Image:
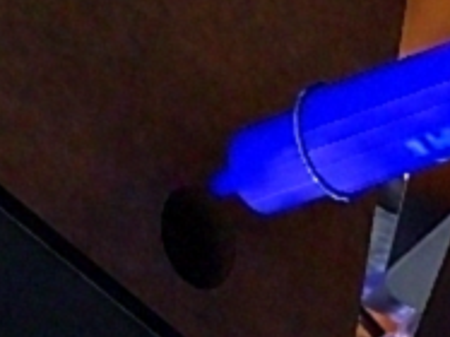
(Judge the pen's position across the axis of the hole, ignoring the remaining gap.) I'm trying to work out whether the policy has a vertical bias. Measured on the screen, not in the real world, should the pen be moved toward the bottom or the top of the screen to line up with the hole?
Bottom
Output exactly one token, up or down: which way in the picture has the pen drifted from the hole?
up
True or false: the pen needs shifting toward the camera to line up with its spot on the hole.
True
